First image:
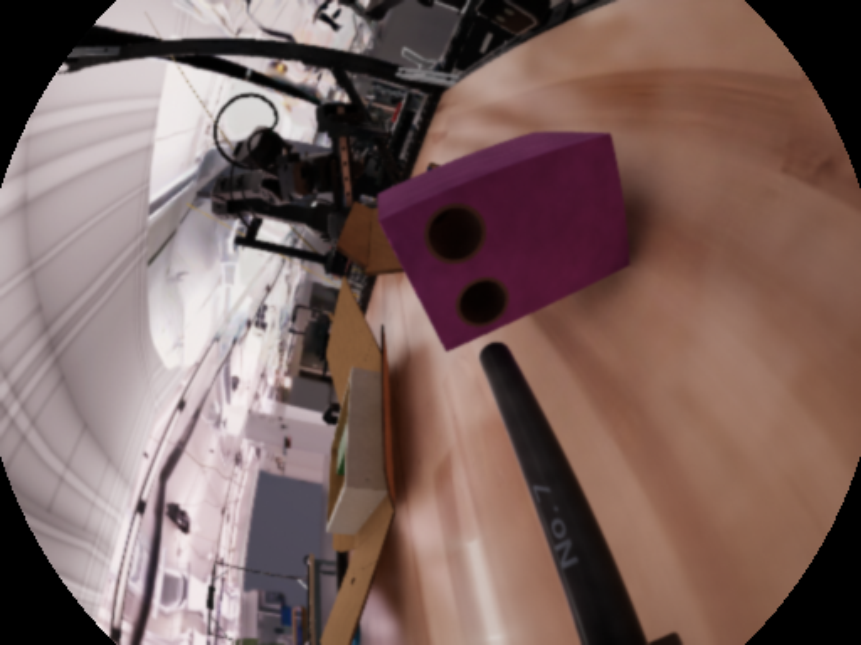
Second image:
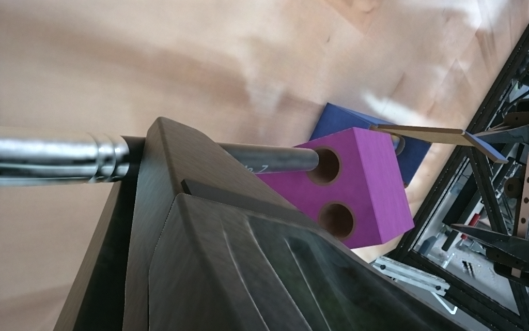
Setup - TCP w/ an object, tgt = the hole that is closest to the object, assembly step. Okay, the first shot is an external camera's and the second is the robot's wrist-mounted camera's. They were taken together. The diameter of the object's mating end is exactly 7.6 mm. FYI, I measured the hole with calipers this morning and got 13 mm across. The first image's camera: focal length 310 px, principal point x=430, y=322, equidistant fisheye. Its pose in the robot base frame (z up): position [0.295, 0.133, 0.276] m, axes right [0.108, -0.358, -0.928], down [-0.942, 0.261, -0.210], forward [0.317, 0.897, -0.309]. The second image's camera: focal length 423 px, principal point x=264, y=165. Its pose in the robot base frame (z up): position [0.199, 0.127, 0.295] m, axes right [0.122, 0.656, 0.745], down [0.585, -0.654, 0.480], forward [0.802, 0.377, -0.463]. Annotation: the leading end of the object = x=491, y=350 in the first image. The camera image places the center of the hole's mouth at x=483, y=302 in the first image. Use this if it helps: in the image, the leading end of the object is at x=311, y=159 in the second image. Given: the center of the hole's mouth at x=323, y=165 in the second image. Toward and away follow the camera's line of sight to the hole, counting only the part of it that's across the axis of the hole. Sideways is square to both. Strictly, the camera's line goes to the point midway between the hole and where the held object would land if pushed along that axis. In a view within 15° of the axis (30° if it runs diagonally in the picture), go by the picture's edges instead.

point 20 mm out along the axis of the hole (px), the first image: x=510, y=346
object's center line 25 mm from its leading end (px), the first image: x=532, y=437
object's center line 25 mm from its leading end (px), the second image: x=274, y=159
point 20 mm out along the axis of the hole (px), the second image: x=298, y=166
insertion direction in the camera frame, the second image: [0.53, -0.01, 0.85]
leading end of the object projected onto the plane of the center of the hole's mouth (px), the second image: x=331, y=160
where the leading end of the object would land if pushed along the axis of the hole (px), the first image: x=471, y=312
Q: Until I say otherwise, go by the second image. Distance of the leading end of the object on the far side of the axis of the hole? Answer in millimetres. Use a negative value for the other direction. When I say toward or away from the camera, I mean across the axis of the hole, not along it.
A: -3.5
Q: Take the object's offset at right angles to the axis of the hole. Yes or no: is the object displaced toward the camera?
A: Yes
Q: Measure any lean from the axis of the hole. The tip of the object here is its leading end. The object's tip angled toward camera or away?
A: away
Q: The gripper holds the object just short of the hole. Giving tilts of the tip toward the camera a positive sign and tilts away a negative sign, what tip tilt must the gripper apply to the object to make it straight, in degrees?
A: +2°
